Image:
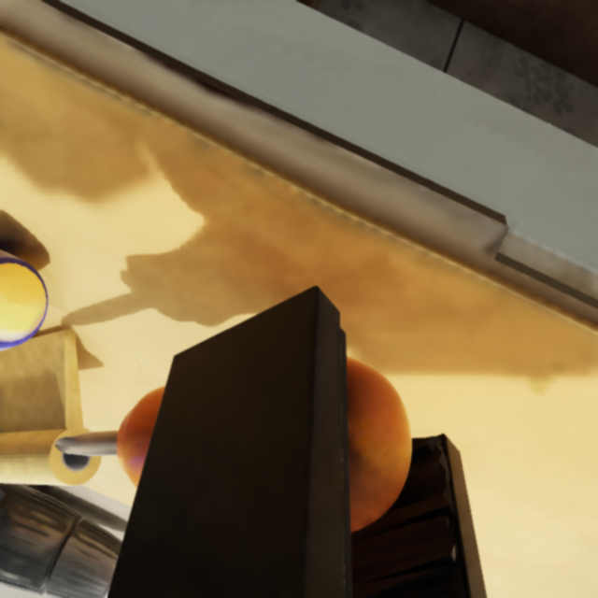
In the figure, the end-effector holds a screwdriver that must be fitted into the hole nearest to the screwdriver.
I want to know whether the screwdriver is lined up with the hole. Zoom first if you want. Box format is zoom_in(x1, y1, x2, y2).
zoom_in(0, 360, 170, 530)
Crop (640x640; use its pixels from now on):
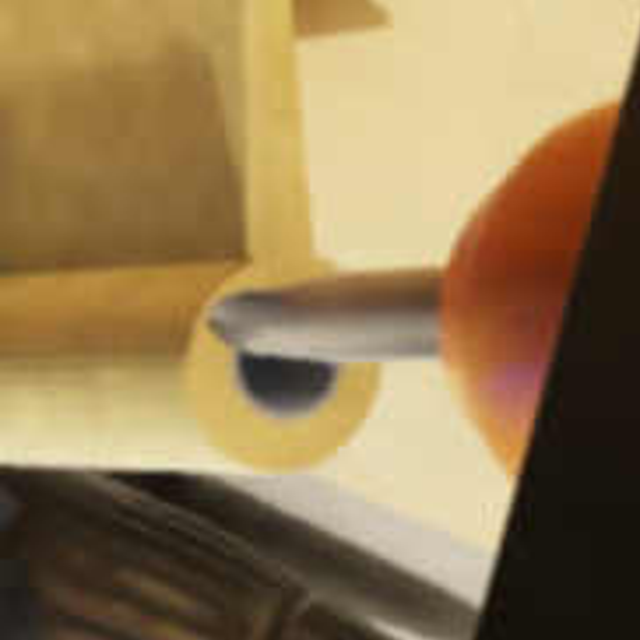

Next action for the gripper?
Move the screwdriver 3 mm down in the image and 10 mm farther from the camera. Then guide it straight in.
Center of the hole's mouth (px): (288, 362)
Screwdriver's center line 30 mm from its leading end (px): (464, 315)
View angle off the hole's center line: 30°
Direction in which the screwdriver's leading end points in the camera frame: [-0.74, 0.14, 0.65]
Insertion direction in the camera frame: [-0.74, 0.16, 0.65]
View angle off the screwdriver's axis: 28°
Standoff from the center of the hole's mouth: 7 mm
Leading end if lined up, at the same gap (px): (339, 361)
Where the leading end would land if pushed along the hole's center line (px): (161, 319)
